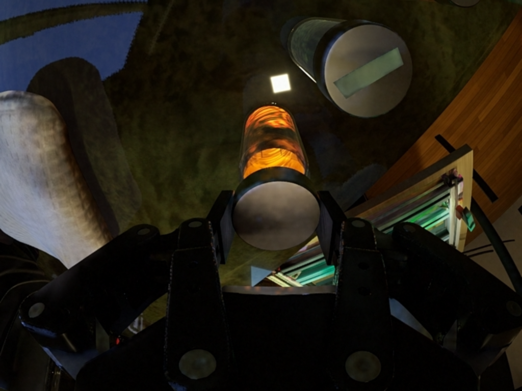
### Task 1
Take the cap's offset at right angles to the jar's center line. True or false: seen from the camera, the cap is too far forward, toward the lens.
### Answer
False
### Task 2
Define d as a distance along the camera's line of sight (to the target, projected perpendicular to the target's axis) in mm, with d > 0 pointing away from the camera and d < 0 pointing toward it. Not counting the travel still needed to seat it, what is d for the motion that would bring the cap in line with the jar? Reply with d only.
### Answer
-5
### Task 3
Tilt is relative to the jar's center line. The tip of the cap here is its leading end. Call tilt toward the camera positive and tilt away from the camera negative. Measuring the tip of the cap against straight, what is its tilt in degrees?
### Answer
-9°
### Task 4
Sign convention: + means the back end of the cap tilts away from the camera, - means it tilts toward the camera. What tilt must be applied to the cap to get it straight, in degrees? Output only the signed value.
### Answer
+9
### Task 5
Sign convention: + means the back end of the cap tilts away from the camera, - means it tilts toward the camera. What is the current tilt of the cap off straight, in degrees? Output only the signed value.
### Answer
-9
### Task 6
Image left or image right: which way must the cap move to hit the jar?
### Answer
Image right
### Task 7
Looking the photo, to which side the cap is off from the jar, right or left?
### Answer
Left
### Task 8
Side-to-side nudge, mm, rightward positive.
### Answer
1 mm
